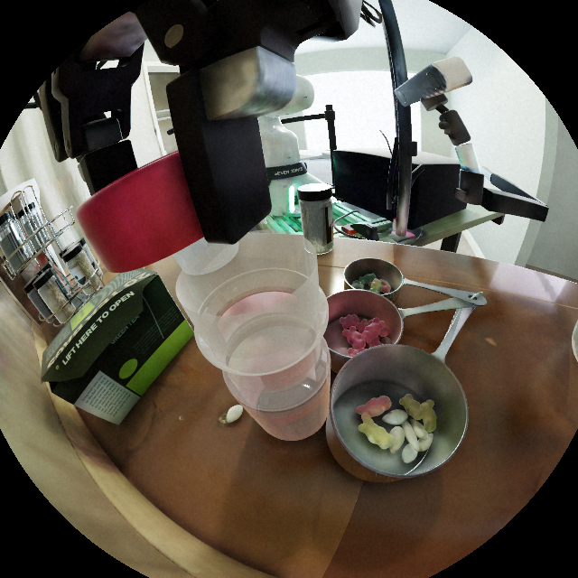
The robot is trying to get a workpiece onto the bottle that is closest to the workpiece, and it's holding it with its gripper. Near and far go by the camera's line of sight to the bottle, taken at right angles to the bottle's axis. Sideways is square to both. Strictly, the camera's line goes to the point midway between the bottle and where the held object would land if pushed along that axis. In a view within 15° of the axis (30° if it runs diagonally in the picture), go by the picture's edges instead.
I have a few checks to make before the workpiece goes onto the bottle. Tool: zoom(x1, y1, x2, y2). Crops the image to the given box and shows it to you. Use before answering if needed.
zoom(0, 130, 360, 490)
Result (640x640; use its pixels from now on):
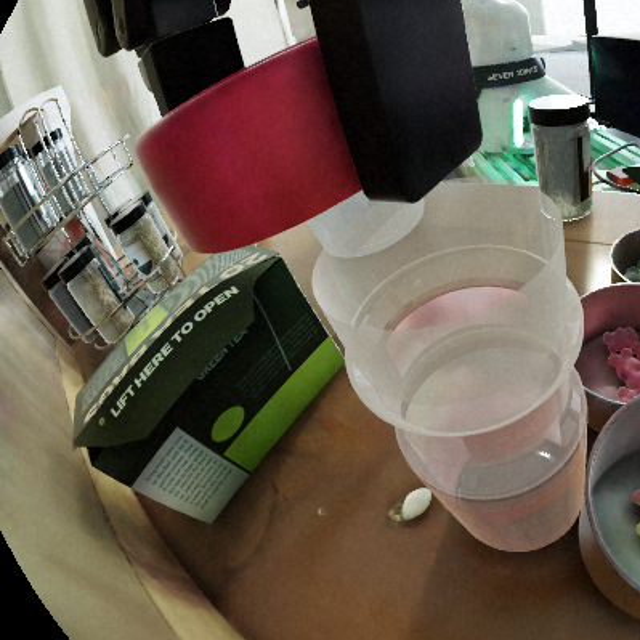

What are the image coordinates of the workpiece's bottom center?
[305, 158]

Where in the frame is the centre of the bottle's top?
[455, 310]

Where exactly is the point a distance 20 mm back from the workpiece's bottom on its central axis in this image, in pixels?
[264, 59]

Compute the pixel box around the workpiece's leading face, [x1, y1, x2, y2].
[185, 99, 441, 255]

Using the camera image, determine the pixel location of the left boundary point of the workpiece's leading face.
[190, 221]

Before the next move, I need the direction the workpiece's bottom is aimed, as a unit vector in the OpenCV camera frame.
[0.16, 0.71, 0.69]

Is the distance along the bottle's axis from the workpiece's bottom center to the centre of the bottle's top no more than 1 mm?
No

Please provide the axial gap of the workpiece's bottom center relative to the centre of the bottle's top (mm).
35 mm

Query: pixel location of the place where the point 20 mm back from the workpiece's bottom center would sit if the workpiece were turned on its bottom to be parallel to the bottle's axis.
[270, 57]

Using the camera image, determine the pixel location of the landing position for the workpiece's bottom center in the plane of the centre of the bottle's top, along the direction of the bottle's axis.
[367, 302]

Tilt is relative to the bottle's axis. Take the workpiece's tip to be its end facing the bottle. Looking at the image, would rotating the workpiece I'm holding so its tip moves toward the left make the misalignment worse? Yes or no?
No

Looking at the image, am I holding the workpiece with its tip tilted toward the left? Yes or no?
No

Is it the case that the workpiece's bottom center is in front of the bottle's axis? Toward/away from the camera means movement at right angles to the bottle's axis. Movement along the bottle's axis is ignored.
No

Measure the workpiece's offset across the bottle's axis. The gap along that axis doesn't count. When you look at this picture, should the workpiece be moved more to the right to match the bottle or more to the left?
right

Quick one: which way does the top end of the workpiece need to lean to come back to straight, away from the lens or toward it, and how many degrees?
Away from the lens, 3°

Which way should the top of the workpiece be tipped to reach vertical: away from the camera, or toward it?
away
